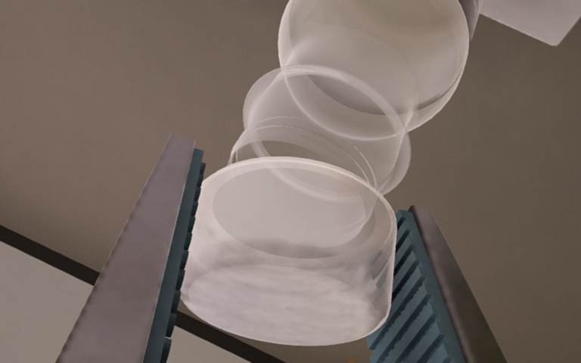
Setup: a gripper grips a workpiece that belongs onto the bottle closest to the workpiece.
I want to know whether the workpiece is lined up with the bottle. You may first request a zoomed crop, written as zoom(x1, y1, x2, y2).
zoom(170, 53, 480, 363)
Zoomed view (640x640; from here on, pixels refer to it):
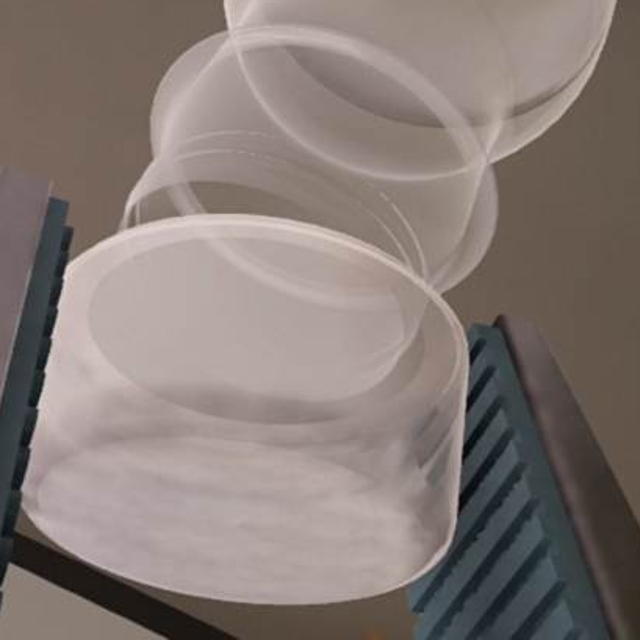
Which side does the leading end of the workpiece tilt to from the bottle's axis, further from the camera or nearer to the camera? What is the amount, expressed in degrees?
2° nearer
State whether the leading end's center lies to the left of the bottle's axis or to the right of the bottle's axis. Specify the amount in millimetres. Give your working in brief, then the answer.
Leading end at (254, 342), bottle at (264, 279)
Gap along the axis ≈ 8.1 mm
Pushed straight on, it lands at (281, 286)
Its miss has a component of 17.8 px to the right
Scale that way ≈ 9.46 px/mm
Offset = 17.8 / 9.46 = 1.9 mm
=> 1.9 mm right
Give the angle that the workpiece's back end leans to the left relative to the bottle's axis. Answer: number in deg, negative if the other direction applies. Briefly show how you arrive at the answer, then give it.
Leading end at (254, 342)
20 mm back along its center line: (230, 528)
If it were straight, that would be at (175, 506)
The difference has a component of 59.5 px to the right
At about 11.19 px/mm, that's 59.5 / 11.19 = 5.3 mm
Its back end leans asin(5.3 / 20) = 15° that way, so its leading end points to the left
=> -15
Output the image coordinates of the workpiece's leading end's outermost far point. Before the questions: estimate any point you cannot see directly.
(206, 432)
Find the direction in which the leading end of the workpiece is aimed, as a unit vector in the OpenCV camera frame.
[0.11, -0.80, 0.60]
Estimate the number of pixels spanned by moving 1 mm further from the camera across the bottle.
5.9
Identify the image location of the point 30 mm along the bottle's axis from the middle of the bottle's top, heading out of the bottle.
(146, 515)
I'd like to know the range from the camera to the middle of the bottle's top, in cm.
11.4 cm
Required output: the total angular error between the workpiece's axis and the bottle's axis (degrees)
15
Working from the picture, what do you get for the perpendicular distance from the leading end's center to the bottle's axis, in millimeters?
1.9
